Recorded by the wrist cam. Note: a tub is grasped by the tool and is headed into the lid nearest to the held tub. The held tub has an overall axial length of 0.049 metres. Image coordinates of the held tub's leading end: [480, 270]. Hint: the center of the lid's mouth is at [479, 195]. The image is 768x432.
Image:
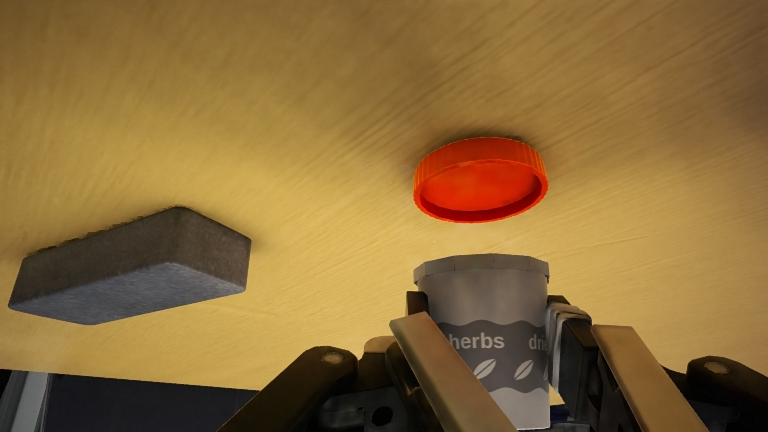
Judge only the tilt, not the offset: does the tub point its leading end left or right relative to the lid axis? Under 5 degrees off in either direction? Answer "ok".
ok
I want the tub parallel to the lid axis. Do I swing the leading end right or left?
left
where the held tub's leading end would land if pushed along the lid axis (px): [472, 182]
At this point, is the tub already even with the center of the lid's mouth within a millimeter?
no
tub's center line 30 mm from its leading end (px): [485, 361]
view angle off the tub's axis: 77 degrees
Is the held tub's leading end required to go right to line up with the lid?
yes
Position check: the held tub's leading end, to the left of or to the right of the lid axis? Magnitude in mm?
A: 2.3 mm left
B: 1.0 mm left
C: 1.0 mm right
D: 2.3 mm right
A
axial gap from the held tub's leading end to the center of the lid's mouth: 34.5 mm
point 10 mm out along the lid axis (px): [482, 218]
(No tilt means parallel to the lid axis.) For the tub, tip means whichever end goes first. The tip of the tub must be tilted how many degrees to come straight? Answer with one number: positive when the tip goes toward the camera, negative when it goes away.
-7°
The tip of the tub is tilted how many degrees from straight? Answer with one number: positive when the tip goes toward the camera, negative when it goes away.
+7°
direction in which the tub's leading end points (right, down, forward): [0.01, -0.95, 0.33]
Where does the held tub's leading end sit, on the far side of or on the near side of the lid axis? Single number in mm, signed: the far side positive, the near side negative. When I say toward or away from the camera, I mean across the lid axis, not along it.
-10.6
